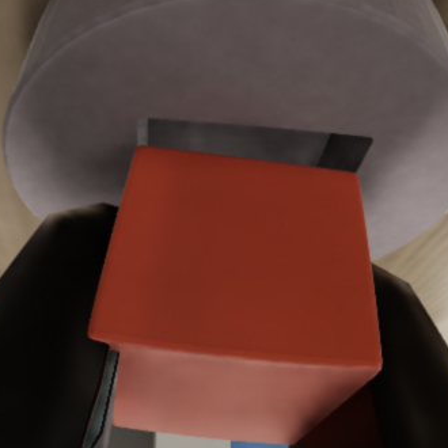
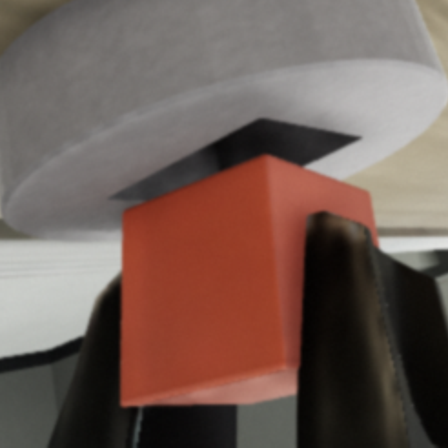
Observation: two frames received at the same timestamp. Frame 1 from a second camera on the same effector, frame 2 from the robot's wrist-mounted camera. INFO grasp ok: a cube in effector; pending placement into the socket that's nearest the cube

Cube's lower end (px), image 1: (235,226)
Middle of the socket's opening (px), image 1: (242,192)
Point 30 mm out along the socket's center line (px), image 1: (245,392)
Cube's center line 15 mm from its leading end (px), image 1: (229,314)
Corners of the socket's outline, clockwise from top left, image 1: (136,117), (375,137), (315,244), (141,234)
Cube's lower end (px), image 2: (250,199)
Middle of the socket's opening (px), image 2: (241,166)
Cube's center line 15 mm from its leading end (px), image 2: (258,295)
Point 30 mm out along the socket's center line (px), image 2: (291,359)
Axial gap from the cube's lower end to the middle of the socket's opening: 5.2 mm
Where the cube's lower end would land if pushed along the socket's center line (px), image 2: (242,169)
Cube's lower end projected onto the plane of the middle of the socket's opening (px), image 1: (235,197)

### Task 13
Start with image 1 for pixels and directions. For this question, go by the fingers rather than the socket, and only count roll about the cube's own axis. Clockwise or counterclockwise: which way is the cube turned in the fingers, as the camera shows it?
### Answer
counterclockwise

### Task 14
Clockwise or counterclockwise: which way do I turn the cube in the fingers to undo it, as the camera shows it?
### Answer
clockwise

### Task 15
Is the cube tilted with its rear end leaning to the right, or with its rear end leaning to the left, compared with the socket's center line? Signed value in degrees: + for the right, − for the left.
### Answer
-3

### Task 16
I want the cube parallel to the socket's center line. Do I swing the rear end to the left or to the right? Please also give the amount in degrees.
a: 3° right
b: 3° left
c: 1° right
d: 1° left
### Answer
a

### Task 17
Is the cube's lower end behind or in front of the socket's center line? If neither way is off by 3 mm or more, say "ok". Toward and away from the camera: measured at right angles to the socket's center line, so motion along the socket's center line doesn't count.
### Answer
ok

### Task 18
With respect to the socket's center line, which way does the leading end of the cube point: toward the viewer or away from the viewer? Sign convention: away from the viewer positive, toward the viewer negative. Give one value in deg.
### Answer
10

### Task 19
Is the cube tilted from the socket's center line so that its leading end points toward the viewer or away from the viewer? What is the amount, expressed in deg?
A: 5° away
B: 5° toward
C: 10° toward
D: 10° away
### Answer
D

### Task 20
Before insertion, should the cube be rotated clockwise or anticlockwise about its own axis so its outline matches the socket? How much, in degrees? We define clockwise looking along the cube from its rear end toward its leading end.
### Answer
1° clockwise

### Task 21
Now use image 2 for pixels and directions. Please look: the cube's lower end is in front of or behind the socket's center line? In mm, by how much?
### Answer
1.7 mm behind

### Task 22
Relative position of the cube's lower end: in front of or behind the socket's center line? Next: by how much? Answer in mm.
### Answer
1.7 mm behind
